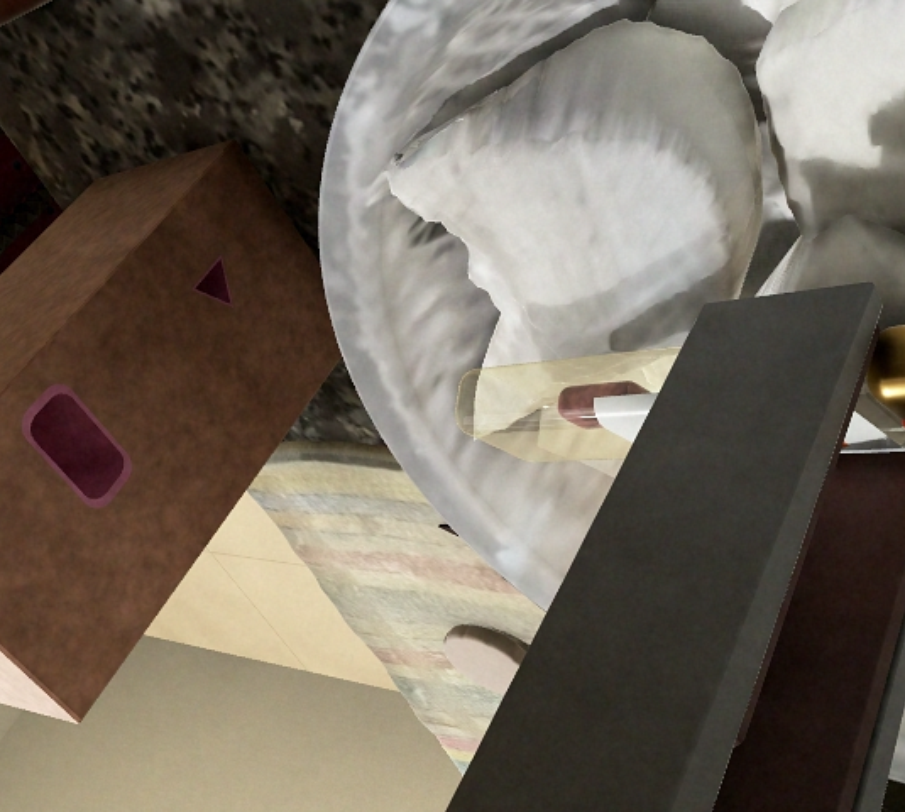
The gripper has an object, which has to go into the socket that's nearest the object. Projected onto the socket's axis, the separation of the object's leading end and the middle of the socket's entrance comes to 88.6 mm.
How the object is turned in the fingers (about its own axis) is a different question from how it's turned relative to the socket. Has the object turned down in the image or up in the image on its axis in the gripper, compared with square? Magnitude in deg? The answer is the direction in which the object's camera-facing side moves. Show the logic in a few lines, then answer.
Across its leading end, its midline runs from [486, 446] to [494, 388]
Square in the fingers, that would run from [478, 439] to [502, 395]
So it's rolled about 27° down in the image
So: down, 27°

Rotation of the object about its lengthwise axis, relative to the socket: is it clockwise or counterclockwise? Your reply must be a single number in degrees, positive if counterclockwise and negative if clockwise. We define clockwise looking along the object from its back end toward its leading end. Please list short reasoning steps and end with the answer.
Across its leading end, its midline runs from [486, 446] to [494, 388]
Matched to the socket, that would run from [478, 439] to [502, 396]
So it's rolled about 28° counterclockwise
So: 28

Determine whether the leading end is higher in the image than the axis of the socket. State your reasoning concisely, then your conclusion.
Leading end at [490, 417], socket at [78, 446]
Gap along the axis ≈ 88.6 mm
Pushed straight in, it lands at [142, 429]
Its miss has a component of 15.4 px up in the image
Scale that way ≈ 5.07 px/mm
Offset = 15.4 / 5.07 = 3.0 mm
So: yes

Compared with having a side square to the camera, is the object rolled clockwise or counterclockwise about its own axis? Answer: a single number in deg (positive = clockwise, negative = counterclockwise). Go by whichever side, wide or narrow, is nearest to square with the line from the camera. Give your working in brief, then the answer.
Across its leading end, its midline runs from [486, 446] to [494, 388]
Square to the camera, that would run from [492, 447] to [488, 387]
So it's rolled about 20° clockwise
So: 20

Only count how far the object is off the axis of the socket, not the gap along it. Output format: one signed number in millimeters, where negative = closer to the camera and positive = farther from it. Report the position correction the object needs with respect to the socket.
-14.9

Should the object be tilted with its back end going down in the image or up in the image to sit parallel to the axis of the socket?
down

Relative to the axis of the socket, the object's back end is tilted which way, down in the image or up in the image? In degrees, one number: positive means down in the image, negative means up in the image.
-2

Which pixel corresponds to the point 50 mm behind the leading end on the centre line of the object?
[814, 393]

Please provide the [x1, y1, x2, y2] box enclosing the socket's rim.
[23, 385, 130, 506]

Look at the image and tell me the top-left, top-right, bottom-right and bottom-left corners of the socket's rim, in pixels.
[61, 385], [130, 463], [95, 506], [23, 428]

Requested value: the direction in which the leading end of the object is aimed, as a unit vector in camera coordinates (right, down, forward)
[-0.72, 0.06, 0.69]
